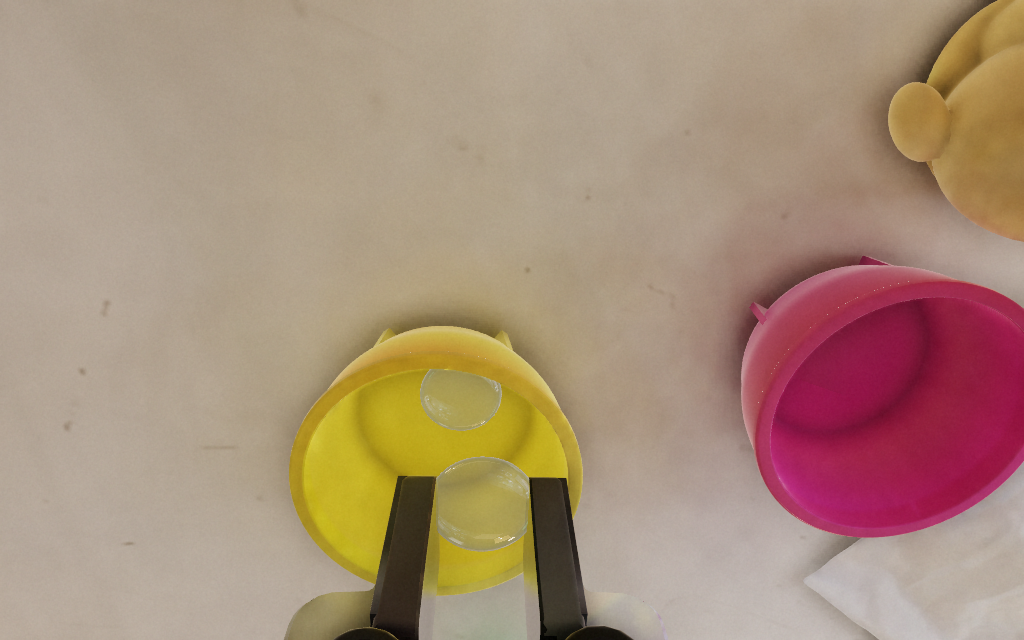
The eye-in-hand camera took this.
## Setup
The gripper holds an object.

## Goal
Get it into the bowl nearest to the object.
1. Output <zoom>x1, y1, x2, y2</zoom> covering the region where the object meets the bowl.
<zoom>140, 10, 770, 640</zoom>
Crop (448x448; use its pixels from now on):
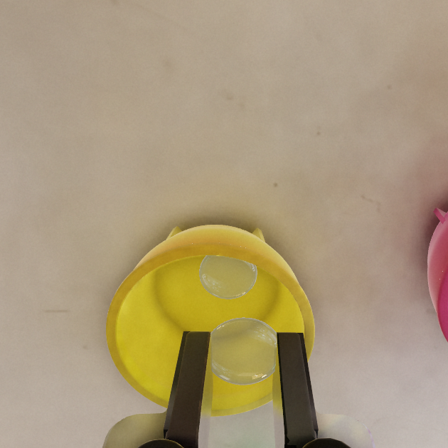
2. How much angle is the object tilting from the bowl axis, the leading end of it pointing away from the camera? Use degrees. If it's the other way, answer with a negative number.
-0.1
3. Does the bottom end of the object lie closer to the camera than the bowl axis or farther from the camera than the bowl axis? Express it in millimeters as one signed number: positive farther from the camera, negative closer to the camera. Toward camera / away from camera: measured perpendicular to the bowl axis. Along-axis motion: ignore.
-2.9
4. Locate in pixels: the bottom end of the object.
[243, 344]
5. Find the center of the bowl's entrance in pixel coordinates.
[211, 338]
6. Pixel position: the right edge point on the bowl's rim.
[304, 341]
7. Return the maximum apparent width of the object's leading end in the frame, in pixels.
73 px
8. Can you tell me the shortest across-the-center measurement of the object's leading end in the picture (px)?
59 px
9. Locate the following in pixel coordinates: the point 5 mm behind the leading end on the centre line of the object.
[243, 356]
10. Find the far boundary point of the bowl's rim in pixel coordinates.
[208, 410]
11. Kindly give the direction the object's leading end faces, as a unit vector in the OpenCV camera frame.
[-0.02, -0.40, 0.91]
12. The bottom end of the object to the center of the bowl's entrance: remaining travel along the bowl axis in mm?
5.9 mm
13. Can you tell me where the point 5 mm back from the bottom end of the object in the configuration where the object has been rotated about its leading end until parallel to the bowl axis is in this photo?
[243, 356]
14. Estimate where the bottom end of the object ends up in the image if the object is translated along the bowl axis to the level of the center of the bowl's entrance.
[243, 331]
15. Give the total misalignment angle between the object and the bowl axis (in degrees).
0.8°
